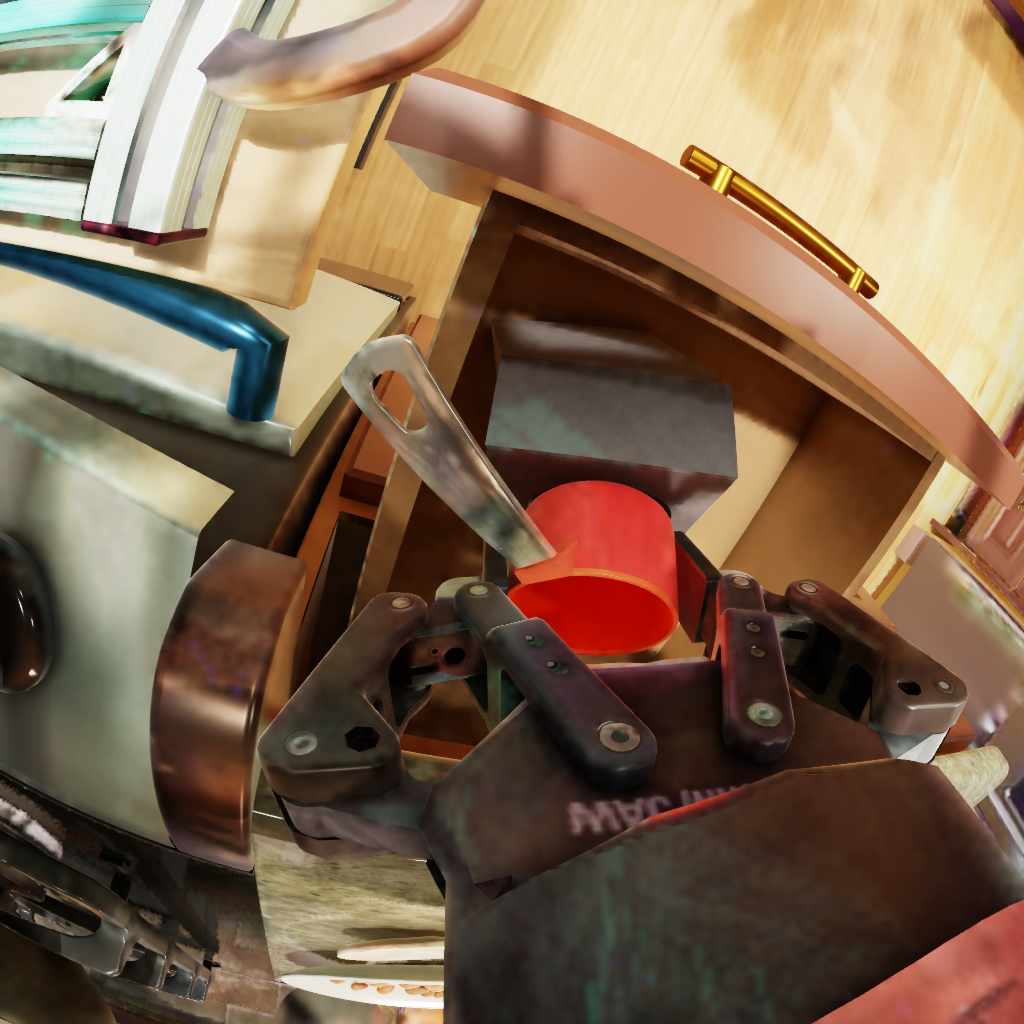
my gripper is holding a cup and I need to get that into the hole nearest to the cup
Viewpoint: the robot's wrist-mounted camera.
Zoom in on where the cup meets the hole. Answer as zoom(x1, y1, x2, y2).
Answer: zoom(500, 350, 790, 640)
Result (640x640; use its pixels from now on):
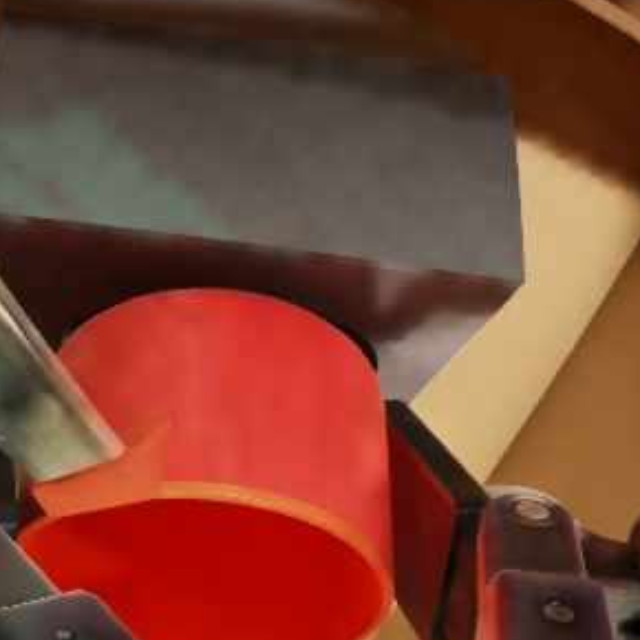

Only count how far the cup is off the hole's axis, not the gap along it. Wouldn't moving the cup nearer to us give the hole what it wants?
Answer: No

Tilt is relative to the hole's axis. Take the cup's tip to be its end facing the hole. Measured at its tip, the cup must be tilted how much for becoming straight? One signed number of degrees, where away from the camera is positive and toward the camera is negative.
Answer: -18.2°

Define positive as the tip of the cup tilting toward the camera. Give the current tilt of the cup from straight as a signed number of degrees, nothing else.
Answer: -18.2

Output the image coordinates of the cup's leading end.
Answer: (215, 390)

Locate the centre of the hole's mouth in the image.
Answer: (219, 360)

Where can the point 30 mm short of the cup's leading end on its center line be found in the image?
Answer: (199, 563)

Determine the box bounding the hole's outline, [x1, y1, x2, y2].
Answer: [63, 294, 378, 411]

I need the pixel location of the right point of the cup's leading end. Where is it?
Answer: (372, 402)

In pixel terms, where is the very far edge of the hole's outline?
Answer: (215, 410)

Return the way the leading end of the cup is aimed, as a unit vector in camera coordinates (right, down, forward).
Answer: [0.17, -0.77, 0.61]

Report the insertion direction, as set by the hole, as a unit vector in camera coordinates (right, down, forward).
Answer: [0.13, -0.93, 0.34]

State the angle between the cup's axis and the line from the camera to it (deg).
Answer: 52.4°

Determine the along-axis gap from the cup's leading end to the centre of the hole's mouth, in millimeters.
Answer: 11.3 mm

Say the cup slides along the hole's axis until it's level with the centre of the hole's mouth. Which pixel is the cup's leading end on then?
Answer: (220, 321)
